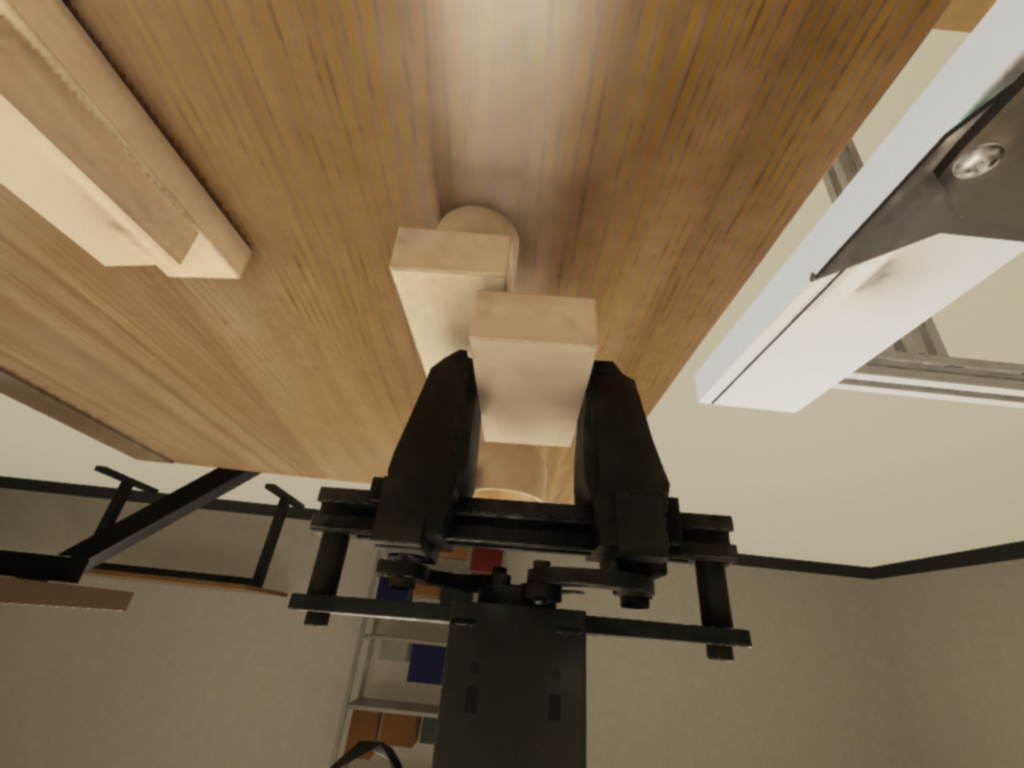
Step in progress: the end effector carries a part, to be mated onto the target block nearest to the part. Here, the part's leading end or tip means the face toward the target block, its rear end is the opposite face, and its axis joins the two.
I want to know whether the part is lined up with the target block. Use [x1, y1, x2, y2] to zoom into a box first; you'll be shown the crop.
[250, 10, 770, 530]
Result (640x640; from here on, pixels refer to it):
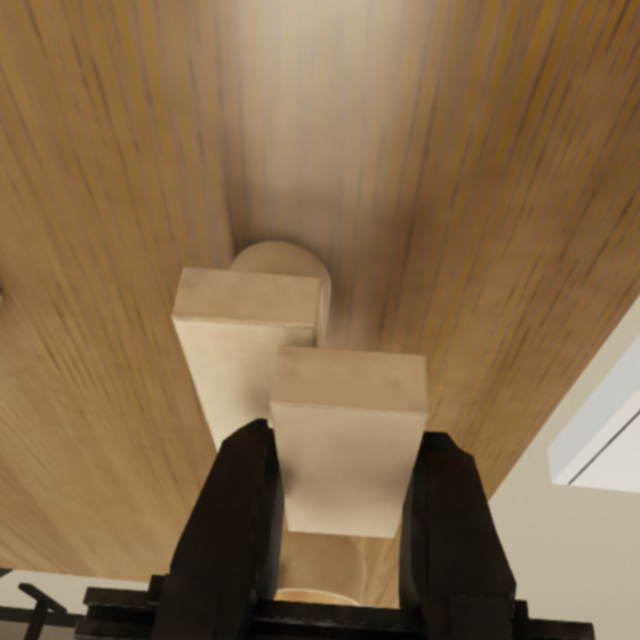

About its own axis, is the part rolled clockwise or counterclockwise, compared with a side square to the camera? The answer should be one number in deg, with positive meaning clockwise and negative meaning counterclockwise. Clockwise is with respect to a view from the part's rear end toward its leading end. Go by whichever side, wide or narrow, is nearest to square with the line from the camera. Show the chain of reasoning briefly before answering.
Across its leading end, its midline runs from (287, 429) to (407, 436)
Square to the camera, that would run from (287, 429) to (407, 436)
So it's rolled about 0°
Final answer: 0

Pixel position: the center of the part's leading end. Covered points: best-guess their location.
(347, 432)

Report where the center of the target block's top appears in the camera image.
(259, 407)

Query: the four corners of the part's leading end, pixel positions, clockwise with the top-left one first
(277, 343), (427, 352), (394, 493), (293, 486)

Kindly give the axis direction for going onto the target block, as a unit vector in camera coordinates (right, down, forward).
[0.09, -0.87, 0.48]

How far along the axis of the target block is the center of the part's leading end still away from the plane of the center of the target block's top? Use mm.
4.3 mm

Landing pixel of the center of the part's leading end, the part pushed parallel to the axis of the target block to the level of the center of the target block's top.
(348, 418)
